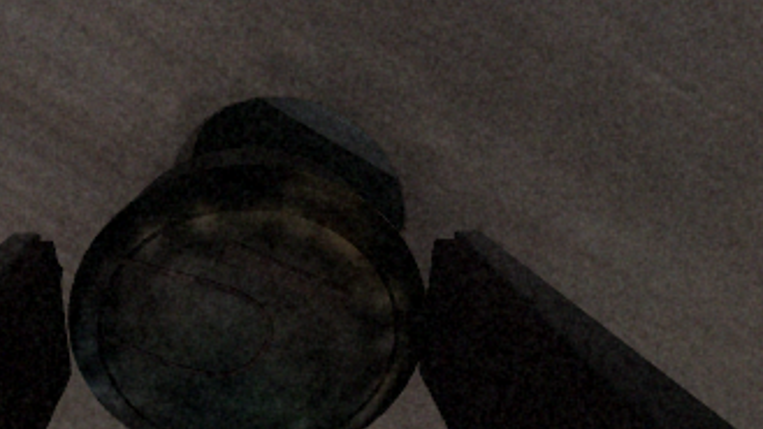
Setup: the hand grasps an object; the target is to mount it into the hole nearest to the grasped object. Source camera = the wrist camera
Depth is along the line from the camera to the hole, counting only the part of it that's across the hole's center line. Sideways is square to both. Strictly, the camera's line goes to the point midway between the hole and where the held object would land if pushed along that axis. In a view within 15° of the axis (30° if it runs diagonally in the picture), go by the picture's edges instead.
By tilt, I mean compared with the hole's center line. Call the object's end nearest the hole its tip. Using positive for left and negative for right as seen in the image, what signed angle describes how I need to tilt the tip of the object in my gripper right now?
-13.9°
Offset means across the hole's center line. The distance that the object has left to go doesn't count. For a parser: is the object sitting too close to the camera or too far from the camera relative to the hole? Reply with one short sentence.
It is too close to the camera.
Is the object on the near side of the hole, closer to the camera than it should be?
Yes
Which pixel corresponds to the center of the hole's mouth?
(281, 224)
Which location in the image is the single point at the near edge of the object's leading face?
(305, 156)
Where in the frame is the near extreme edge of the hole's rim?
(335, 110)
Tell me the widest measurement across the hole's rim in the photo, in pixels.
245
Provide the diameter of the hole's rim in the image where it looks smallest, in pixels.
223
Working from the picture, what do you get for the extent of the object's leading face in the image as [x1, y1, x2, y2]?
[108, 146, 388, 392]
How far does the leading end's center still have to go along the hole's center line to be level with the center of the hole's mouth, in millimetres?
27.5 mm
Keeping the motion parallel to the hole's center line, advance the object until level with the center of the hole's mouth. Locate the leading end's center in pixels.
(284, 210)
